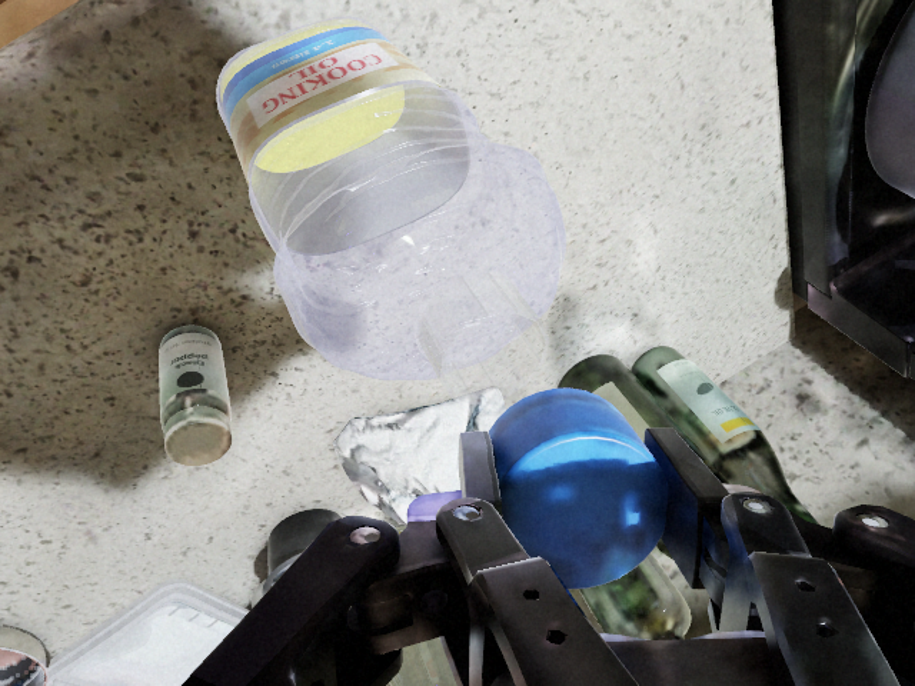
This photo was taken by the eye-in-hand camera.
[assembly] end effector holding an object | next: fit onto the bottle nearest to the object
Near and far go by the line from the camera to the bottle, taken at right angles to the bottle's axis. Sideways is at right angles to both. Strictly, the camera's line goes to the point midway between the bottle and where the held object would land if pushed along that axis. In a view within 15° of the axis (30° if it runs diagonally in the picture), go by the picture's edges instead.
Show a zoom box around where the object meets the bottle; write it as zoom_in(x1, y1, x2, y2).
zoom_in(340, 310, 660, 630)
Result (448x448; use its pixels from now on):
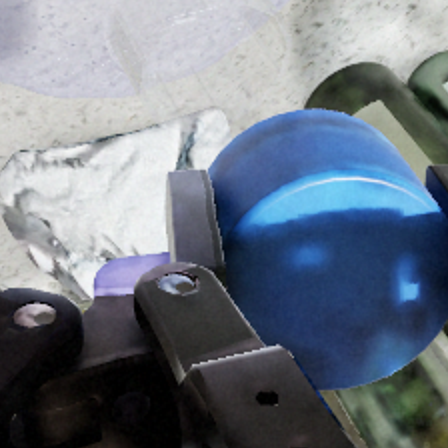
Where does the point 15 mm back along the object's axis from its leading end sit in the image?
(321, 250)
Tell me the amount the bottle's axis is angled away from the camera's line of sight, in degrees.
46
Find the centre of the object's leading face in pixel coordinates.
(302, 207)
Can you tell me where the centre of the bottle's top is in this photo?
(217, 69)
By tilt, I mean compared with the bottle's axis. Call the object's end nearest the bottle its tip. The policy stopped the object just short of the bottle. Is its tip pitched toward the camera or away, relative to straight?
Its tip is pitched away from the camera.
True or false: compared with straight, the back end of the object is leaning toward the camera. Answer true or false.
true
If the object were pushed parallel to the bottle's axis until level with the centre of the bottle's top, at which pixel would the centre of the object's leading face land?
(223, 85)
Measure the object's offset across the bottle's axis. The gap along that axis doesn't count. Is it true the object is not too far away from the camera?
No
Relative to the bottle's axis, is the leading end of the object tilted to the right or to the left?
right
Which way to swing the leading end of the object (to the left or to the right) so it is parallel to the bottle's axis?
left
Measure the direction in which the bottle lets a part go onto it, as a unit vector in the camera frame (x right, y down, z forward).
[-0.35, -0.59, 0.73]
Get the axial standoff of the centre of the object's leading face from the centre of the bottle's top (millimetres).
37.6
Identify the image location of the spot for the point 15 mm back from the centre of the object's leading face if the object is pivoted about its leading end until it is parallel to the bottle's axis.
(341, 267)
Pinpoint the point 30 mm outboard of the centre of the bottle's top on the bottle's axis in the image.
(279, 164)
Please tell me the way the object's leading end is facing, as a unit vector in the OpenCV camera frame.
[-0.07, -0.33, 0.94]
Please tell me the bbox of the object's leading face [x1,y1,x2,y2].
[194, 106, 409, 300]
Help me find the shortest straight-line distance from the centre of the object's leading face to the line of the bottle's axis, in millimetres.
5.3
